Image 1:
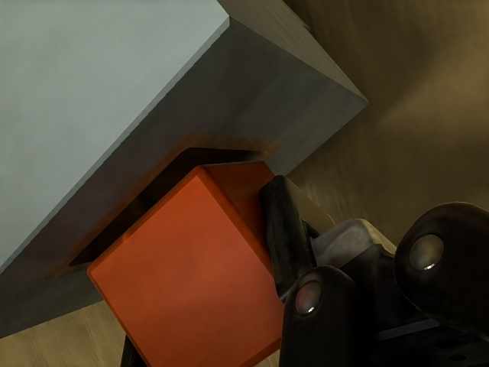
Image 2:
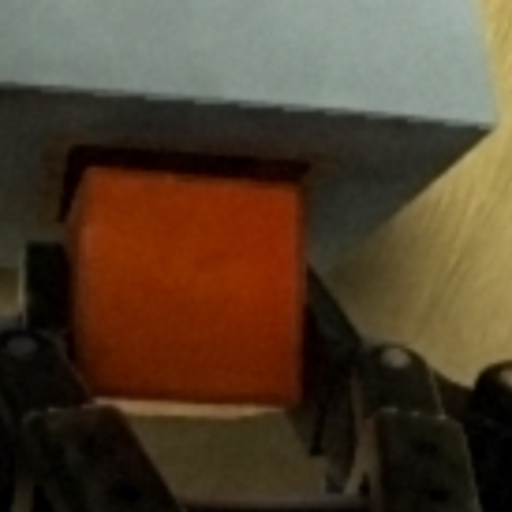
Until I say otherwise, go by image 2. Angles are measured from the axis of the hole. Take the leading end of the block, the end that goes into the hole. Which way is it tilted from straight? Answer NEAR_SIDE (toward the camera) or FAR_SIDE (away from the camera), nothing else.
NEAR_SIDE
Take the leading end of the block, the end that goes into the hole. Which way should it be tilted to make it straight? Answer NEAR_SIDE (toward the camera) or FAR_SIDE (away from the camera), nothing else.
FAR_SIDE
